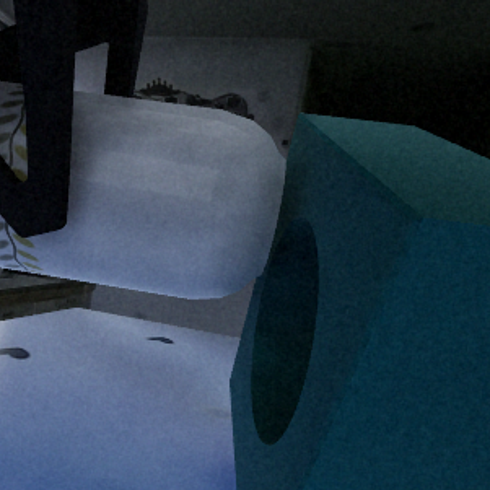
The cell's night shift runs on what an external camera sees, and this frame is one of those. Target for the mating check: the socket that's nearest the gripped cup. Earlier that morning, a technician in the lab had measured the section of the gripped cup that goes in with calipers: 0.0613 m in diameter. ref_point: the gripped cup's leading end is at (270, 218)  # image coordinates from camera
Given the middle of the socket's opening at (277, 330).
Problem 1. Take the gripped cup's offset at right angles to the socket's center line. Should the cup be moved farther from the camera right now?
No
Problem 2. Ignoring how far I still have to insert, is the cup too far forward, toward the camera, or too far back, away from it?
It's too far back.
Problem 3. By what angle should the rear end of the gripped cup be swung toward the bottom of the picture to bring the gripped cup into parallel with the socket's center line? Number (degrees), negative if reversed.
+1
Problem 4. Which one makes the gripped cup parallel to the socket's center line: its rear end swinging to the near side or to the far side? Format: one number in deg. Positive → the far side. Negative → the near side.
-5
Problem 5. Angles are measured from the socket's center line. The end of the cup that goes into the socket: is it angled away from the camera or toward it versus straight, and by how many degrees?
Toward the camera, 5°
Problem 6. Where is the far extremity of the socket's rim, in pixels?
(257, 315)
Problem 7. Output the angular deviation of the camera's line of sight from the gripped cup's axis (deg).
84°
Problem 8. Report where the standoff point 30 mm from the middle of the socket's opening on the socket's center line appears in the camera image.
(173, 314)
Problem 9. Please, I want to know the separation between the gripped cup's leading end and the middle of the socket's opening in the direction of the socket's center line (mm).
3 mm
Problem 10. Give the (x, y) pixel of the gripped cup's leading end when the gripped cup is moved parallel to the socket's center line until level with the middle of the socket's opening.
(278, 219)
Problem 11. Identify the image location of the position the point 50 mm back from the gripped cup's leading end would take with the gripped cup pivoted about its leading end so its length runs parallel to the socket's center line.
(120, 199)
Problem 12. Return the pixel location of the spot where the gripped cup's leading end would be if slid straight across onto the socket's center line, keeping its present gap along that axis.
(268, 328)
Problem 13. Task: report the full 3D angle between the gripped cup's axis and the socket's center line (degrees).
5°
